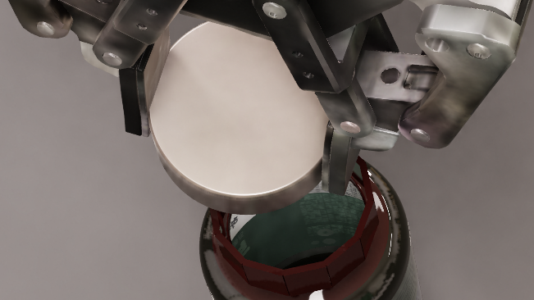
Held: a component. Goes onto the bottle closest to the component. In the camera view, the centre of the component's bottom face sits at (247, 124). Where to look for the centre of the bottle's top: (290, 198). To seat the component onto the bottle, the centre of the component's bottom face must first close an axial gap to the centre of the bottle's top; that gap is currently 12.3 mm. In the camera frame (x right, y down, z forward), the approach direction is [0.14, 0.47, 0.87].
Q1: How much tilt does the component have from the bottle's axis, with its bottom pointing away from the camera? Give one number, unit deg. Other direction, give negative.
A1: +11
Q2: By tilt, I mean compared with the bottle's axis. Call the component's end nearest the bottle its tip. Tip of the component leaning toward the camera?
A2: No
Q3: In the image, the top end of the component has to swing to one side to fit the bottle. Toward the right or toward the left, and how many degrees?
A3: Toward the left, 4°
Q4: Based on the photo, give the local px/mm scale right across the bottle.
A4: 3.5
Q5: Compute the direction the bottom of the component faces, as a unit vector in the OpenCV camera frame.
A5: [0.02, 0.32, 0.95]
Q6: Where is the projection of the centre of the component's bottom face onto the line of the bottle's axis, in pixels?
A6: (284, 179)
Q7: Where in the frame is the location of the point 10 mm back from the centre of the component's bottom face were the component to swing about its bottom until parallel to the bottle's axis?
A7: (242, 107)
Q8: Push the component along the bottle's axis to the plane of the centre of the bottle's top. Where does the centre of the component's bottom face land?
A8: (254, 144)
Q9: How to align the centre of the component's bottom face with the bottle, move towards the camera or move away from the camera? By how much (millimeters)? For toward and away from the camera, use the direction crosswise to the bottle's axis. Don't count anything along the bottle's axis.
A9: 20.8 mm towards
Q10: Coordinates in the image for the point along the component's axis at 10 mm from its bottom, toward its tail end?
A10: (246, 112)
